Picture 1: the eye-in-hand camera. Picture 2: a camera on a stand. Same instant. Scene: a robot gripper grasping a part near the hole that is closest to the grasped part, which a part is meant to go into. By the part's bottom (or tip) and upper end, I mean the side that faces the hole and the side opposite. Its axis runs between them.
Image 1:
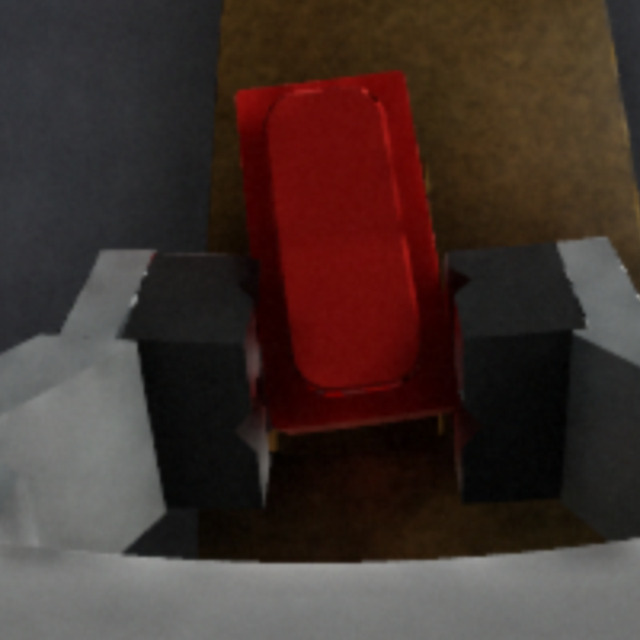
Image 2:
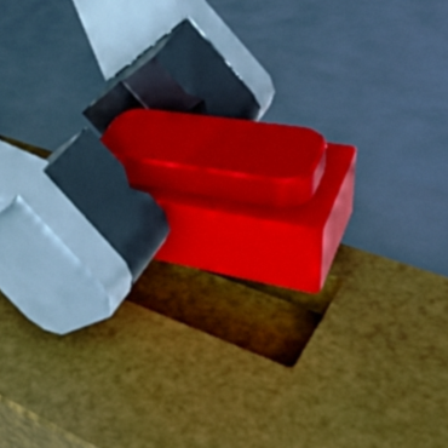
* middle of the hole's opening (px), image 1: (351, 300)
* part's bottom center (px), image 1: (346, 265)
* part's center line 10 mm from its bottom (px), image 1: (341, 243)
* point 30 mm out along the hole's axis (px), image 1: (330, 211)
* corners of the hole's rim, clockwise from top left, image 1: (270, 160), (427, 156), (443, 449), (266, 452)
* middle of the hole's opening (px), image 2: (203, 279)
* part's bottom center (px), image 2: (211, 226)
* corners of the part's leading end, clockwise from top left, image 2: (126, 172), (353, 208), (319, 295), (79, 242)
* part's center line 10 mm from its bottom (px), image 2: (207, 167)
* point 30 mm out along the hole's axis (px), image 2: (209, 105)
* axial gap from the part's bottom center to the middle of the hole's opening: 10.9 mm
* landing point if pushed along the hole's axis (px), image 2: (208, 281)
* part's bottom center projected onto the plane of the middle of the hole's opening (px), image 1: (352, 292)
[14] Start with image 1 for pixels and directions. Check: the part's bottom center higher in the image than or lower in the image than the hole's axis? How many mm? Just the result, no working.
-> higher, 0.9 mm
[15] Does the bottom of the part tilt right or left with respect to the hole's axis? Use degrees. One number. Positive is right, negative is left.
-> -1
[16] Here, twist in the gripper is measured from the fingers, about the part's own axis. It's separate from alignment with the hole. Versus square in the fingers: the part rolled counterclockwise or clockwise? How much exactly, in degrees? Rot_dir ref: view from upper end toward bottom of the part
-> counterclockwise, 6°
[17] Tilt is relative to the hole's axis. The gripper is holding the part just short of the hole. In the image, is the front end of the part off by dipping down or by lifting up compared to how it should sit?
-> up
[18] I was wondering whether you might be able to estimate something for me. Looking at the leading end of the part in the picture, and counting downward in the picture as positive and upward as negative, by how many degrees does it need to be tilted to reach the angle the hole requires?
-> +4°
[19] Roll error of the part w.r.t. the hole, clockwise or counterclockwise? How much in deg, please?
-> counterclockwise, 7°
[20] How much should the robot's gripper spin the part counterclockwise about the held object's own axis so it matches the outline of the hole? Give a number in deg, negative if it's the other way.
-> -7
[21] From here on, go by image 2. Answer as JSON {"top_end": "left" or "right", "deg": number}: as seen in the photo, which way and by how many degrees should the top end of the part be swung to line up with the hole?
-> {"top_end": "right", "deg": 4}
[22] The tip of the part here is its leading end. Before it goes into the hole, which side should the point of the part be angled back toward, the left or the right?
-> It should be angled back toward the left.
